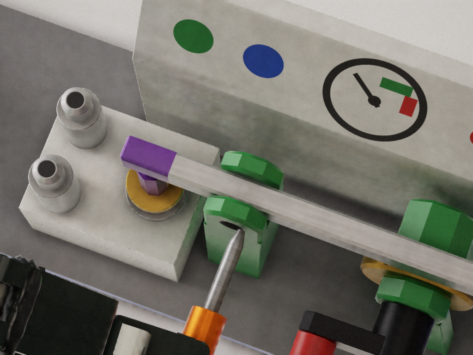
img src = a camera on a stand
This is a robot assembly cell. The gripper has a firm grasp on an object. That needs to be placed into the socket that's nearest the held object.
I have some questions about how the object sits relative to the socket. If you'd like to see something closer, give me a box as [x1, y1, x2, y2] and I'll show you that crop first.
[200, 200, 300, 300]
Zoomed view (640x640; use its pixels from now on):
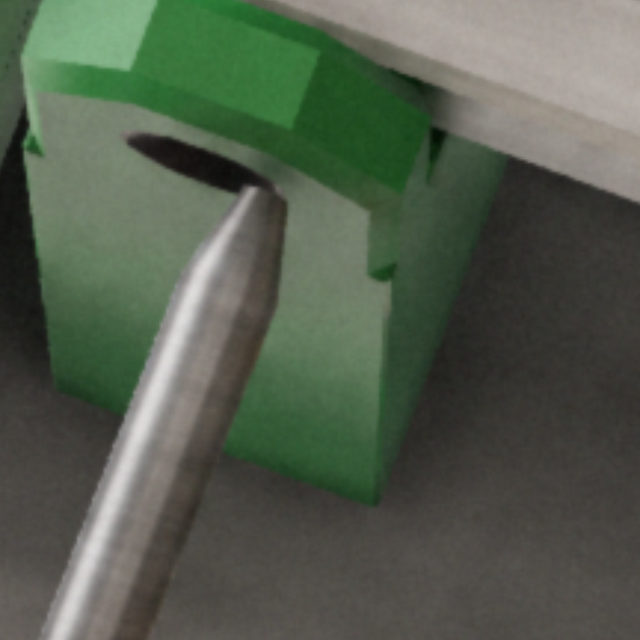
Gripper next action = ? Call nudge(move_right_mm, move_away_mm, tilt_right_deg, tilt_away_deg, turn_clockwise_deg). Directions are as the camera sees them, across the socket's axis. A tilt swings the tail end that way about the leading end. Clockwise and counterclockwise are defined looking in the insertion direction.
nudge(-4.1, 4.9, 0, -1, 0)
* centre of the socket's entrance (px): (203, 165)
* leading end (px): (266, 194)
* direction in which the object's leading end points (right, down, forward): [0.36, -0.91, 0.20]
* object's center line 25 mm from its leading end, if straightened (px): (113, 587)
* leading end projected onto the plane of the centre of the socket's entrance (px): (273, 176)
